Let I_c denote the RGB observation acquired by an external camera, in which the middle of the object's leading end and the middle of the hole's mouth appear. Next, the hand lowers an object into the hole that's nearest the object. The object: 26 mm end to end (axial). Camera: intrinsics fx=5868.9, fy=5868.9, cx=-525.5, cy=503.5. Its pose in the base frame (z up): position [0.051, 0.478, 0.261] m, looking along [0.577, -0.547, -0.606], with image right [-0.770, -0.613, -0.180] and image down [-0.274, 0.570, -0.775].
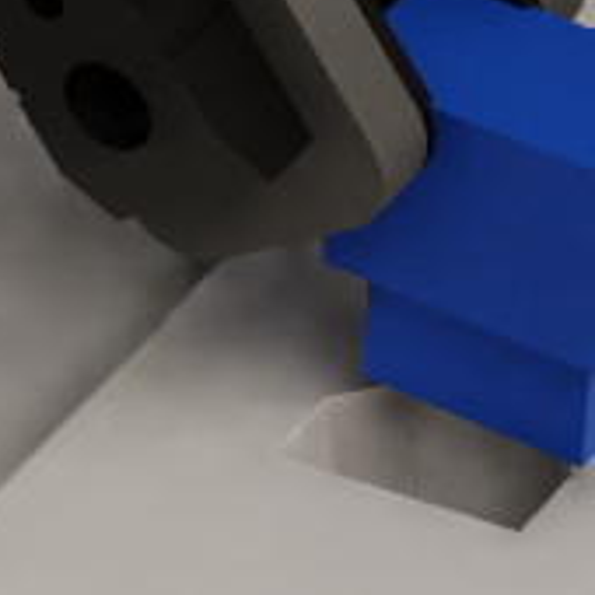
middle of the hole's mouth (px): x=435, y=446
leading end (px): x=502, y=387
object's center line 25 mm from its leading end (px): x=523, y=88
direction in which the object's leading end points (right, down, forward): [0.06, 0.73, 0.68]
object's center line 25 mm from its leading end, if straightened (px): x=473, y=74
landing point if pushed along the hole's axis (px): x=505, y=421
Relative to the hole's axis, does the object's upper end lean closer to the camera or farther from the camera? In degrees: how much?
closer, 4 deg
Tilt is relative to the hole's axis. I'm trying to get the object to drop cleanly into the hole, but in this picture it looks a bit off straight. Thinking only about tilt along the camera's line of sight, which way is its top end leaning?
Toward the camera
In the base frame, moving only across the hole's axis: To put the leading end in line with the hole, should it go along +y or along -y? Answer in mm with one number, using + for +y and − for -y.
4.3
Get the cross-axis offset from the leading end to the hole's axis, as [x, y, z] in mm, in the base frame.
[2.8, 4.3, 0.0]
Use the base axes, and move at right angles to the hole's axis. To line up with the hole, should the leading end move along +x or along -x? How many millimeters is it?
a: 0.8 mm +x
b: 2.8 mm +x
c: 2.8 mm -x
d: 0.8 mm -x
b
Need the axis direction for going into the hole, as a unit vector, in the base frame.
[0.00, 0.00, -1.00]
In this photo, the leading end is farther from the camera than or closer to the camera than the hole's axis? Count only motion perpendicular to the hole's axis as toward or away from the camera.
farther
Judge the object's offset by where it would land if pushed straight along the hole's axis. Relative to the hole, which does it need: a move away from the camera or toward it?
toward
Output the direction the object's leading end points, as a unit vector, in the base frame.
[0.14, 0.01, -0.99]
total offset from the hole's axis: 5.1 mm
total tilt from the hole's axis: 8 deg
